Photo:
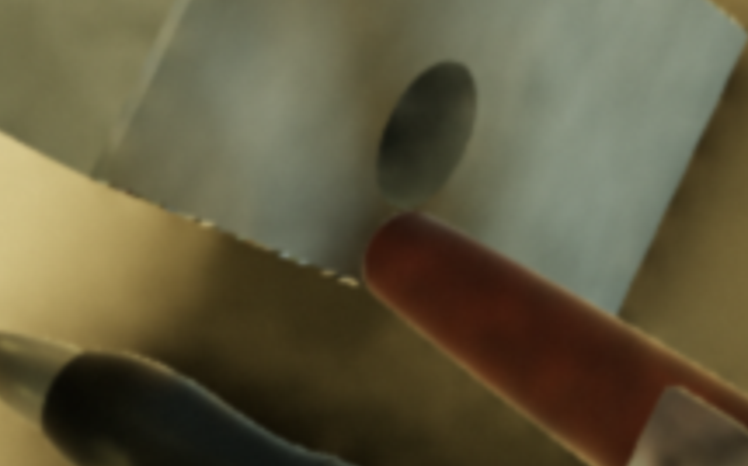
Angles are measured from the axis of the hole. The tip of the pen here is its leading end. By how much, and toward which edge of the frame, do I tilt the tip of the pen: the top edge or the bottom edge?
5° toward the bottom edge
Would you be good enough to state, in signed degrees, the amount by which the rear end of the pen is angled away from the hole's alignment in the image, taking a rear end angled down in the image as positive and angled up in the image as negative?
+5°
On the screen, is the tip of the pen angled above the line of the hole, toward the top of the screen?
Yes
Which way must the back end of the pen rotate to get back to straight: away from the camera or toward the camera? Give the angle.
Away from the camera, 13°
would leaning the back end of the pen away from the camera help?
yes
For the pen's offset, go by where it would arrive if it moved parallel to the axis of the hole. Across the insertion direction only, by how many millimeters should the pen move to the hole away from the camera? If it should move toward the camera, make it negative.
+3 mm
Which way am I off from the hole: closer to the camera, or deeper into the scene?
Closer to the camera.
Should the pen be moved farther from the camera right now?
Yes
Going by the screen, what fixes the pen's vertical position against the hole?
Bring it higher
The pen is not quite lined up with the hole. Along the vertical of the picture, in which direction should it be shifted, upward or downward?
Upward
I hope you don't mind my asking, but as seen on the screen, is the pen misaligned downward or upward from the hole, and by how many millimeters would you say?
Downward, 10 mm
